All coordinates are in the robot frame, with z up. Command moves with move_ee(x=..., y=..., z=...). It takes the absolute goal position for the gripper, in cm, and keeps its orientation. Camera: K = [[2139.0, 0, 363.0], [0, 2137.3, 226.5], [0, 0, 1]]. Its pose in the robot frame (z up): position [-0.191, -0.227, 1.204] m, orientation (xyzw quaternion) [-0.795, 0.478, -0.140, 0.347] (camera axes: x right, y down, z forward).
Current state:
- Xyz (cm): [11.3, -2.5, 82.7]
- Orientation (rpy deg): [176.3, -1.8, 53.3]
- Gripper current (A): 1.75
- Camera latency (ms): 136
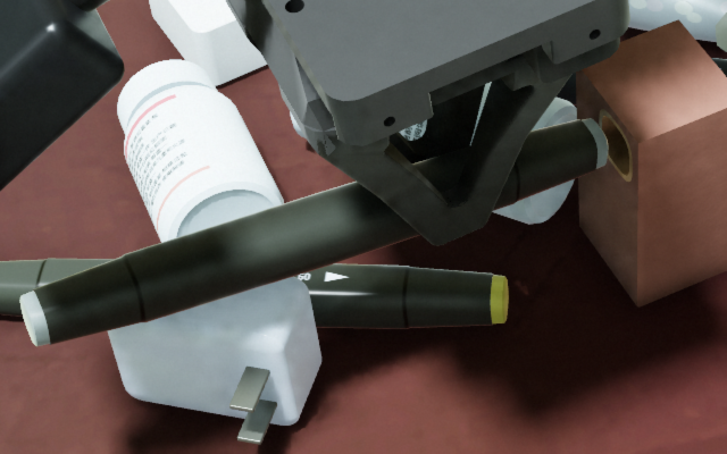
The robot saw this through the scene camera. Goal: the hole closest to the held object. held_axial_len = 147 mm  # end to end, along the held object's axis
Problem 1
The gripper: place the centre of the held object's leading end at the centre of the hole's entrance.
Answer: move_ee(x=11.4, y=-2.9, z=82.7)
